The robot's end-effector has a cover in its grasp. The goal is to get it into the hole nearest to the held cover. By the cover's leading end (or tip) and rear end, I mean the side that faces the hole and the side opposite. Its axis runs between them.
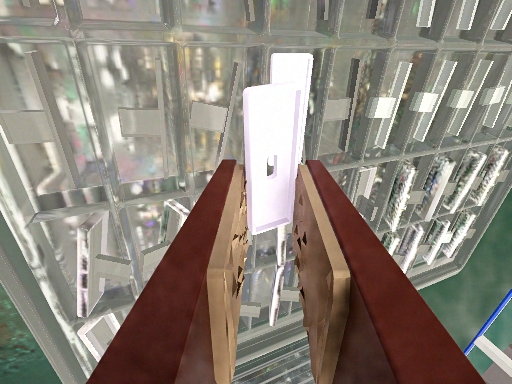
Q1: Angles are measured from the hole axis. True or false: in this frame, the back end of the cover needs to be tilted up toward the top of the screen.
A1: True
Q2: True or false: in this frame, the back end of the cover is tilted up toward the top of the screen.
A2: False
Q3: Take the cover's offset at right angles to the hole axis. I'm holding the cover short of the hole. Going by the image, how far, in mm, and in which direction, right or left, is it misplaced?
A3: 1.9 mm, right
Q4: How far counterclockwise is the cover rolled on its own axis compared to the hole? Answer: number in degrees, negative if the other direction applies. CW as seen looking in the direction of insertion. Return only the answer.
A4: 5
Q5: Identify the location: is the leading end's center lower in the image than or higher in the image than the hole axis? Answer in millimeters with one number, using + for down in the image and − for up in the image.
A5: 2.2
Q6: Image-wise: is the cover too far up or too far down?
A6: Too far down
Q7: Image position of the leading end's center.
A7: [268, 164]
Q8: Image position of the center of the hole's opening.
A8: [226, 123]
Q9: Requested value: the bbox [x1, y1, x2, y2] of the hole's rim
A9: [183, 42, 263, 189]
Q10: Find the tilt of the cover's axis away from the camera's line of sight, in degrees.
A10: 40°
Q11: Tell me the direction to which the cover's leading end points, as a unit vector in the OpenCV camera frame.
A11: [-0.42, -0.54, 0.73]
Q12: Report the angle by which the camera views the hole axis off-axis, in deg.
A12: 25°
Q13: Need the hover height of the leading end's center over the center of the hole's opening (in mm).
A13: 25.2 mm
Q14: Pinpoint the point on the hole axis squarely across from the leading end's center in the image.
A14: [261, 156]
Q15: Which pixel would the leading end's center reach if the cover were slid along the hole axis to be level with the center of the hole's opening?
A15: [232, 129]
